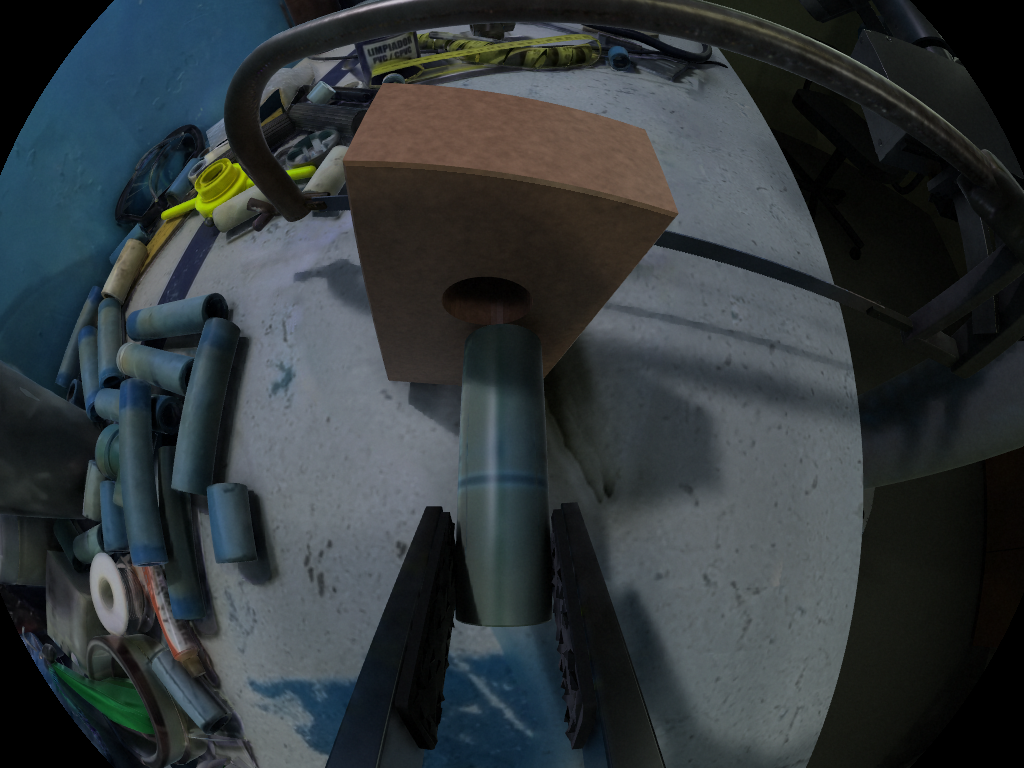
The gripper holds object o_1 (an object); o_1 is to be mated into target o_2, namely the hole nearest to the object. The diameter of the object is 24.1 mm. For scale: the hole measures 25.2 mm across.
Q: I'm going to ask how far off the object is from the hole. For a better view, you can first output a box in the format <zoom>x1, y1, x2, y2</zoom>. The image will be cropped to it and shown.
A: <zoom>220, 220, 690, 690</zoom>
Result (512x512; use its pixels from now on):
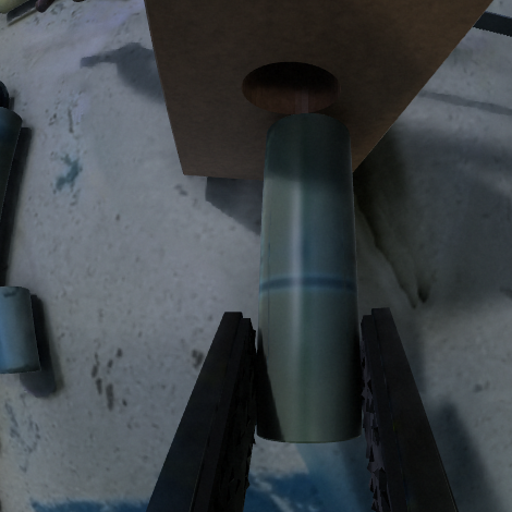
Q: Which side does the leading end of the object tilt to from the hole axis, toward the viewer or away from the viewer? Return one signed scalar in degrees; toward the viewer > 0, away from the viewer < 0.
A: -8
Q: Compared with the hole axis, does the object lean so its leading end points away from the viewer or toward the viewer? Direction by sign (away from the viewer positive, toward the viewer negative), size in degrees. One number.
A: 8
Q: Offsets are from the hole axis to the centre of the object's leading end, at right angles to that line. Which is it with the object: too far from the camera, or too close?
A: Too far from the camera, 18.1 mm.
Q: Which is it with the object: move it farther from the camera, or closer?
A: Move it closer to the camera, 18.1 mm.
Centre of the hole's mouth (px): (291, 90)
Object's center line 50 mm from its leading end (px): (308, 312)
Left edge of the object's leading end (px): (266, 136)
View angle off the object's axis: 57°
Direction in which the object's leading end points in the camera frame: [-0.01, -0.89, 0.46]
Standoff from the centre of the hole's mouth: 4.4 mm
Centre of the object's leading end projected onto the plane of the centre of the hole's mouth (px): (308, 123)
